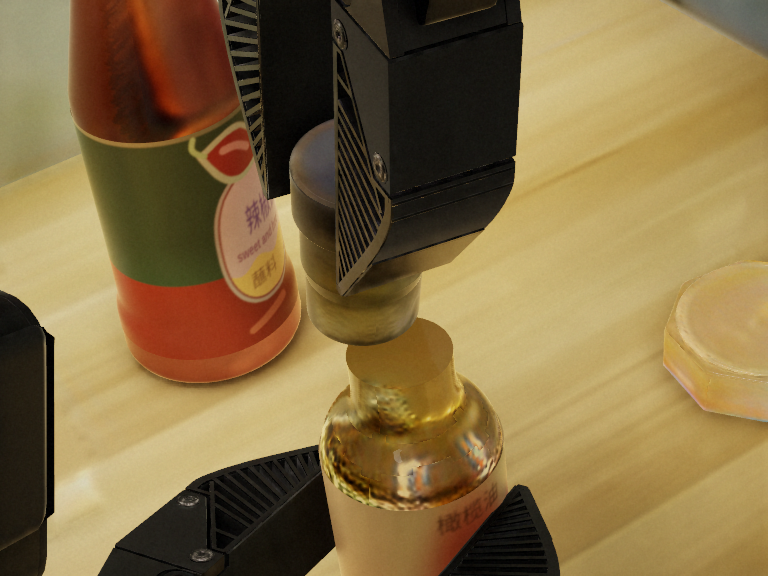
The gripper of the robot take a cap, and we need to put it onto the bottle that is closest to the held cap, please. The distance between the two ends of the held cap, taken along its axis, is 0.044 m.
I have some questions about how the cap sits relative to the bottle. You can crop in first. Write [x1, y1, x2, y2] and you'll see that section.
[190, 140, 520, 470]
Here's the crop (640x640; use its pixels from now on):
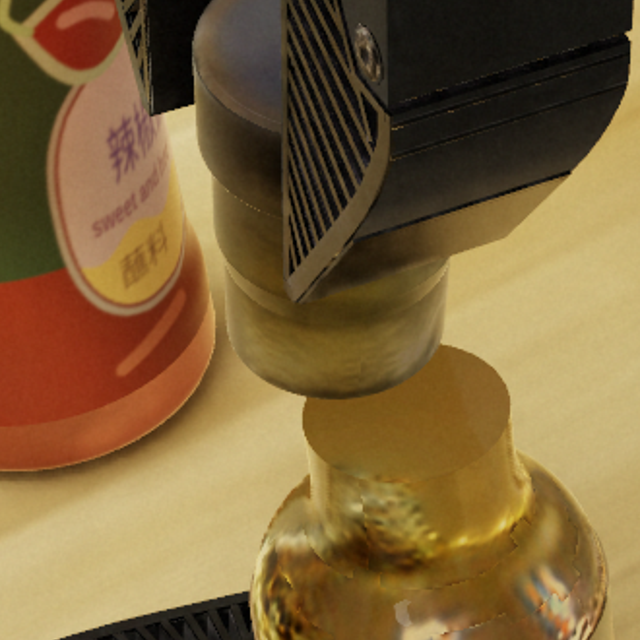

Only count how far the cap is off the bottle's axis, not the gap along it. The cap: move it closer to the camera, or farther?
Closer

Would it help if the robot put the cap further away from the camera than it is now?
No

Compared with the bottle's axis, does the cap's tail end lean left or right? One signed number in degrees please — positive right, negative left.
6

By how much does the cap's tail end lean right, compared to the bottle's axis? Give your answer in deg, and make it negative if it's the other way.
6

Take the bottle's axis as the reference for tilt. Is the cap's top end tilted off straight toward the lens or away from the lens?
Toward the lens, 5 degrees.

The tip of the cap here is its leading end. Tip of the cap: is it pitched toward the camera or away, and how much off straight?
Away, 5°

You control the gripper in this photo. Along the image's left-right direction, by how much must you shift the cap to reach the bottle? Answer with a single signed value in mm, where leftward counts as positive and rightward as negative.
-6.8 mm
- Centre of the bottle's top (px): (406, 410)
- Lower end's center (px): (335, 321)
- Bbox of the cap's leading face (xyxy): [227, 245, 444, 401]
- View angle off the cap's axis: 45°
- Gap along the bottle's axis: 5.0 mm
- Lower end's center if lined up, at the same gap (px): (402, 378)
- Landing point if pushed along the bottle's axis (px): (340, 352)
